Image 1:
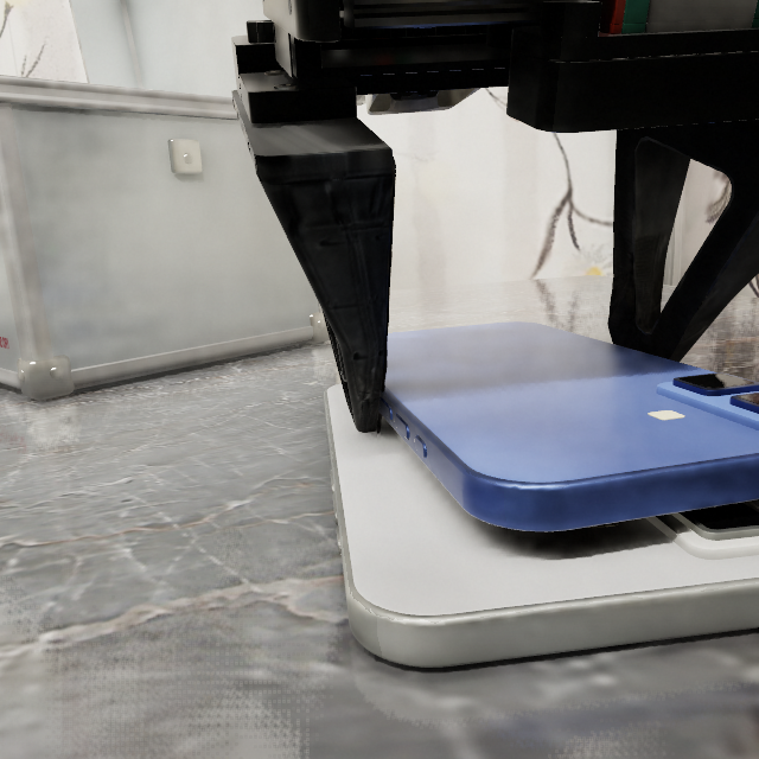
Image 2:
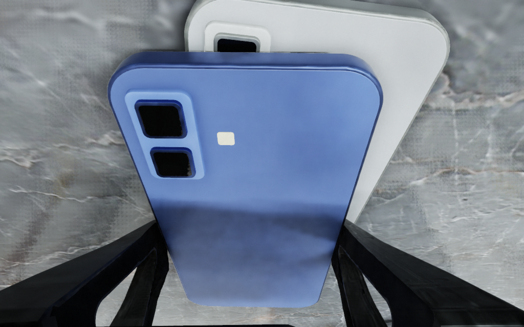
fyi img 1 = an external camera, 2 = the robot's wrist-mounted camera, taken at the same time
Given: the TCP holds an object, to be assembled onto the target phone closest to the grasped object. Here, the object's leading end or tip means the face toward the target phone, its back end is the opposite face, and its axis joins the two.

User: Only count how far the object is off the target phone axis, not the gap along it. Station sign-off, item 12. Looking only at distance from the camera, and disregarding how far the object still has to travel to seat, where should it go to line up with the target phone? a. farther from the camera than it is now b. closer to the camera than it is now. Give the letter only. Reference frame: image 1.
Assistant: b

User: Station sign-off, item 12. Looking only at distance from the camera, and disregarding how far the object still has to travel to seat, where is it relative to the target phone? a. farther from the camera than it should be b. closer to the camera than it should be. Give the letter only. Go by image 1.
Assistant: a

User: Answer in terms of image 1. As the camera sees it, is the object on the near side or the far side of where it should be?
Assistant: the far side

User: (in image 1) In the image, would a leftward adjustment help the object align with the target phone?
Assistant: Yes

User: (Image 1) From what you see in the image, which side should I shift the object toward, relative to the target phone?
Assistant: The left
